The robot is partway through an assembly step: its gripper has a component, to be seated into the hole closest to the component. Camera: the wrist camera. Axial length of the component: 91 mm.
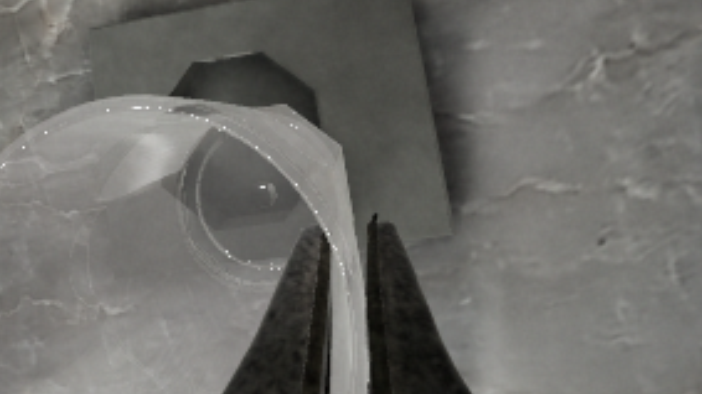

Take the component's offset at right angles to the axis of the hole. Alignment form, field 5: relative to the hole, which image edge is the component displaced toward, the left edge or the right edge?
Right edge

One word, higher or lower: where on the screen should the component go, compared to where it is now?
higher

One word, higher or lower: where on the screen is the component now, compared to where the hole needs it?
lower
